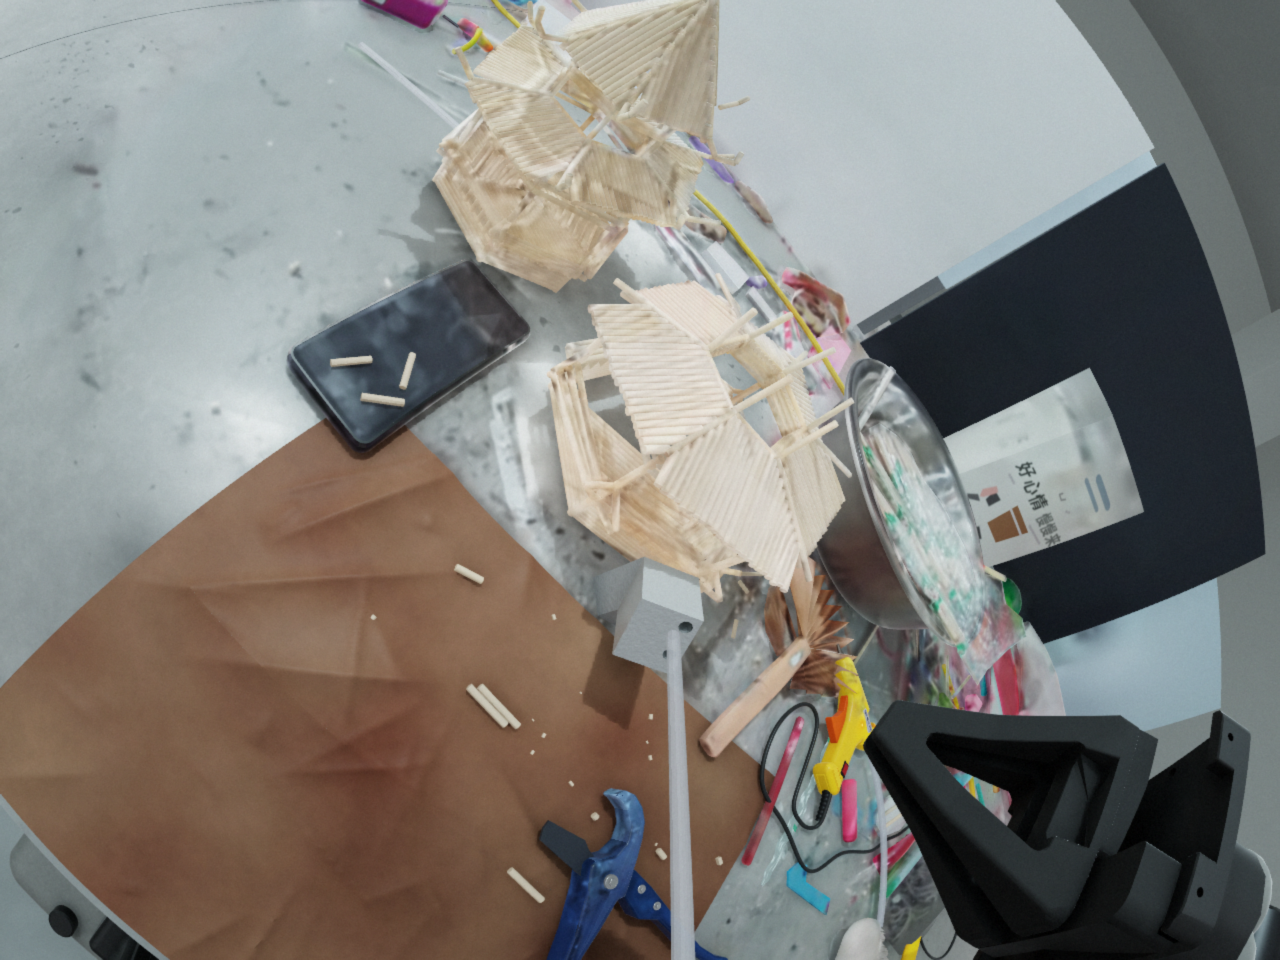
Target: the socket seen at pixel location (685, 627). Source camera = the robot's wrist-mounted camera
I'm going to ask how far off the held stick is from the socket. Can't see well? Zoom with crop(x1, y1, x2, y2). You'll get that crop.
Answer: crop(630, 610, 730, 710)
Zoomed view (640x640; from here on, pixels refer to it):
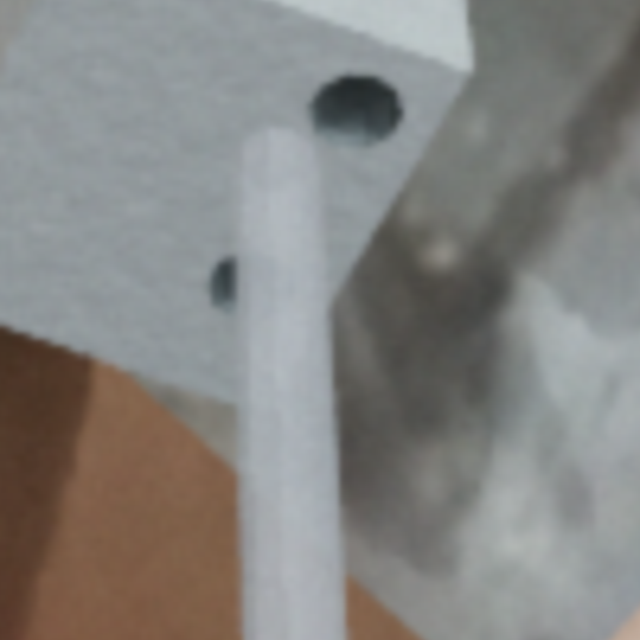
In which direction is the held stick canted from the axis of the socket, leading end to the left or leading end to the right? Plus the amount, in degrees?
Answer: 0°
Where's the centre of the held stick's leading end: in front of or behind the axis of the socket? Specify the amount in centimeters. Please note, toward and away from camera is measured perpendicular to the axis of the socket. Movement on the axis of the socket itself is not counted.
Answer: In front, 0.3 cm
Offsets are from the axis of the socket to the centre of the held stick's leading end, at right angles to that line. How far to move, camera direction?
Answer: 3 mm away from the camera.
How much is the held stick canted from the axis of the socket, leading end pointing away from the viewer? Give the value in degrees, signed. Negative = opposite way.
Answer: 0
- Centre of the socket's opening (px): (355, 111)
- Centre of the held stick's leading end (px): (276, 161)
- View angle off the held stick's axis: 37°
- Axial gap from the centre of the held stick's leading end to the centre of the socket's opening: 1.1 cm
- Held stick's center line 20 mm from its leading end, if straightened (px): (280, 314)
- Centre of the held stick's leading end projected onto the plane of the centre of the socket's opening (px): (273, 82)
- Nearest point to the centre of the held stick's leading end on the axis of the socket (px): (360, 190)
